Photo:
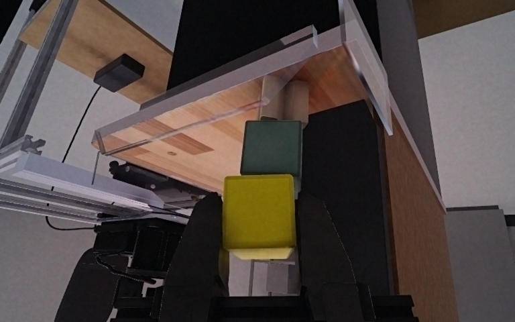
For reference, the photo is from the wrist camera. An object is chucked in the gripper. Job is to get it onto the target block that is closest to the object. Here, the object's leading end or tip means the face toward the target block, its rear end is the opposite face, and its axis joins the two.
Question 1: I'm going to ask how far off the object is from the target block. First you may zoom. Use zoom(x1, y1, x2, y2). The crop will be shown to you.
zoom(210, 160, 340, 290)
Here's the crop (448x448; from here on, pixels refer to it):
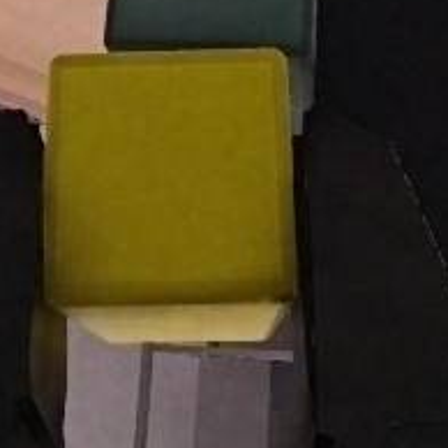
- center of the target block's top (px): (214, 83)
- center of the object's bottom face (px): (176, 116)
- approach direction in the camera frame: [0.08, -0.93, 0.36]
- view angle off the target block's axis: 74°
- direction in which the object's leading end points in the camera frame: [-0.01, -0.92, 0.38]
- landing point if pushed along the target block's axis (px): (179, 76)
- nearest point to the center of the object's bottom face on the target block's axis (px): (212, 122)
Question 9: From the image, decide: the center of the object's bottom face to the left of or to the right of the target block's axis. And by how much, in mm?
left, 5 mm
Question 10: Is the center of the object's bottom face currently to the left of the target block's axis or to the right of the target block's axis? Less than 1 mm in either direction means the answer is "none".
left
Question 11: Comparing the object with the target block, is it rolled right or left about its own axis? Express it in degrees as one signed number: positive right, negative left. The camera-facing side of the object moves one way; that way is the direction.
5
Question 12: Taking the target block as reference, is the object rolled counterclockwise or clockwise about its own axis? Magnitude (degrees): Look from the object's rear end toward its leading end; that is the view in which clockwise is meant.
clockwise, 5°
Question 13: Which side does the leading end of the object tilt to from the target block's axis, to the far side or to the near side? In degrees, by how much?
far side, 1°
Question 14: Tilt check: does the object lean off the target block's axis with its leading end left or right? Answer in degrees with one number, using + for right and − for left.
-5
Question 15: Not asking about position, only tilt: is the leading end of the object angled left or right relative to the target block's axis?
left
